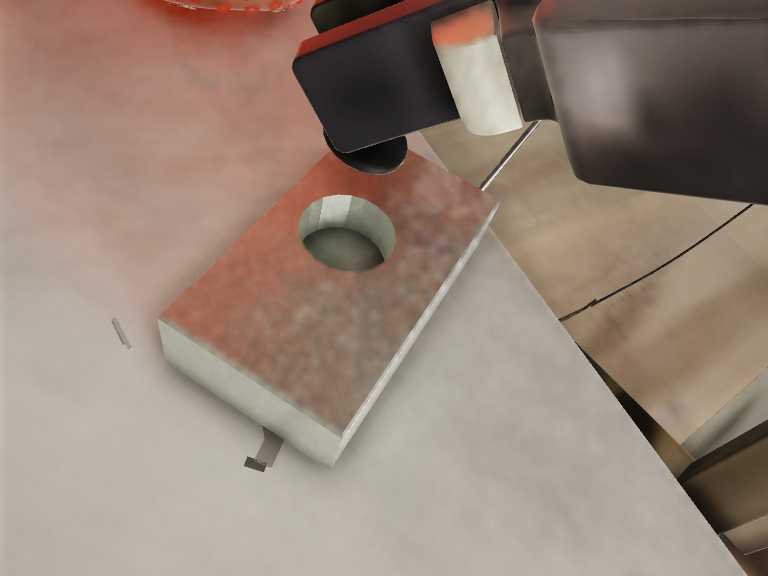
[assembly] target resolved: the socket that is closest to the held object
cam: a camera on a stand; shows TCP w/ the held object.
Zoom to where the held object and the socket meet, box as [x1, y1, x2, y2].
[210, 10, 500, 300]
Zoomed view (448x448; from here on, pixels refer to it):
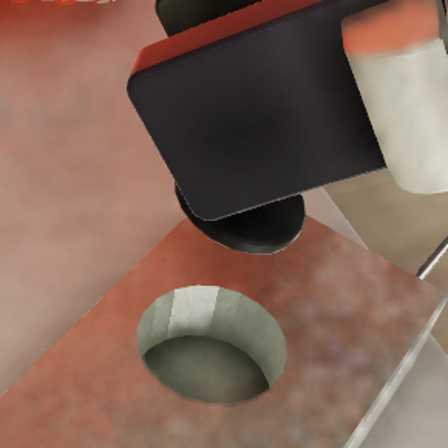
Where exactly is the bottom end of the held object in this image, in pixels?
(237, 204)
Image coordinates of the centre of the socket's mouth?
(212, 342)
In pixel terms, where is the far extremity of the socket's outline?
(225, 287)
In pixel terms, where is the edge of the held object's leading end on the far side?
(246, 161)
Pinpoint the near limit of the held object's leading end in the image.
(226, 251)
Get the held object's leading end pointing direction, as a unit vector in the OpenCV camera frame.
[-0.40, 0.51, 0.77]
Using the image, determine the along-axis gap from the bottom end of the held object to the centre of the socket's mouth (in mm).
17.6 mm
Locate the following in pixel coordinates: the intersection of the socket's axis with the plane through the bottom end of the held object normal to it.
(231, 262)
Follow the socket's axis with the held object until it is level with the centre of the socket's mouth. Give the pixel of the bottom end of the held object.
(218, 285)
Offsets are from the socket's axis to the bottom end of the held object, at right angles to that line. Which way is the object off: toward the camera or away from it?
Away from the camera, 11.9 mm.
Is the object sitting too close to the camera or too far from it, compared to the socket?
Too far
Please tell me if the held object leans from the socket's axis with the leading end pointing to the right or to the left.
Left
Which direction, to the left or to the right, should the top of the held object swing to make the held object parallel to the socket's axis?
Left
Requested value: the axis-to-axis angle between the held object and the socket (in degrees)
12°
